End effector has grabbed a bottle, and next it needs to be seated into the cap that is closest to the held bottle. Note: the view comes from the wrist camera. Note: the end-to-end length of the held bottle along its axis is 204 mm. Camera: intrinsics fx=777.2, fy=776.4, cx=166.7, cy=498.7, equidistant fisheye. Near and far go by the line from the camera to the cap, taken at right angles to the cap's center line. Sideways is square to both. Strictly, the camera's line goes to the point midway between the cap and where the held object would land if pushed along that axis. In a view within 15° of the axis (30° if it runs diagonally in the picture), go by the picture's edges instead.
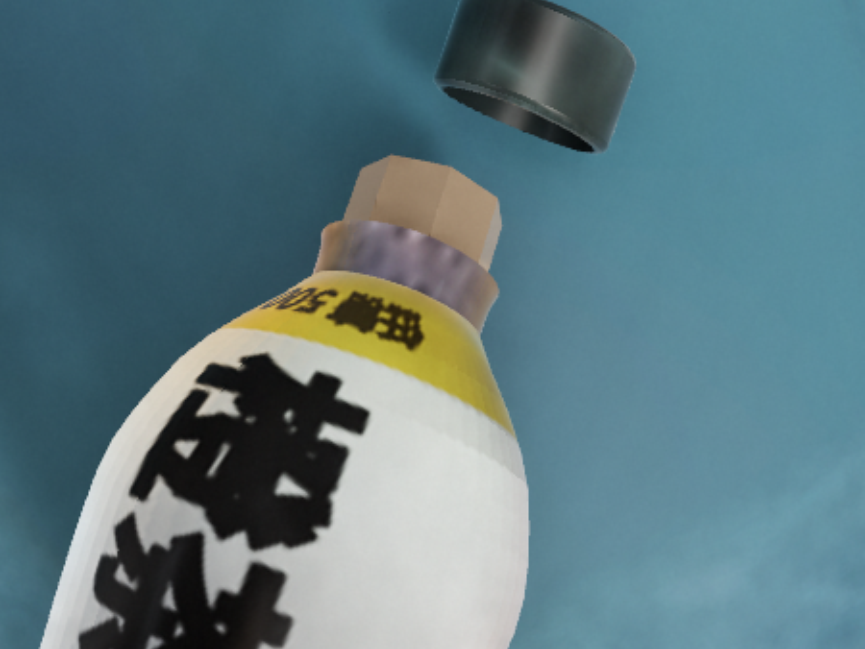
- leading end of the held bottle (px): x=432, y=196
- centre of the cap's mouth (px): x=518, y=118
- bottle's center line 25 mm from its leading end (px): x=386, y=335
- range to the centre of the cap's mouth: 13.1 cm
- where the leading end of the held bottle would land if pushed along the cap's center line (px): x=467, y=98
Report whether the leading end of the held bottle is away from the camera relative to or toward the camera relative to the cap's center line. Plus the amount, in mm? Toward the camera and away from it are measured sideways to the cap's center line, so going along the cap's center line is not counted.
Unclear from this view: somewhere between 4.0 mm toward and 6.0 mm away. I'd look again from closer, or from another side.
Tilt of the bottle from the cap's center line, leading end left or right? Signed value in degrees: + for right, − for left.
-3.0
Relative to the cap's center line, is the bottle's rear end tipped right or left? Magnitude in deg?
3.0° right
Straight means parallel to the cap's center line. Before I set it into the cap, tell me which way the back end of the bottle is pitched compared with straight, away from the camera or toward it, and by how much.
Toward the camera by 24.9°
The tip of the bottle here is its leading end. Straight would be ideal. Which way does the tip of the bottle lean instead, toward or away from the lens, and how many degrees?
Away from the lens, 24.9°
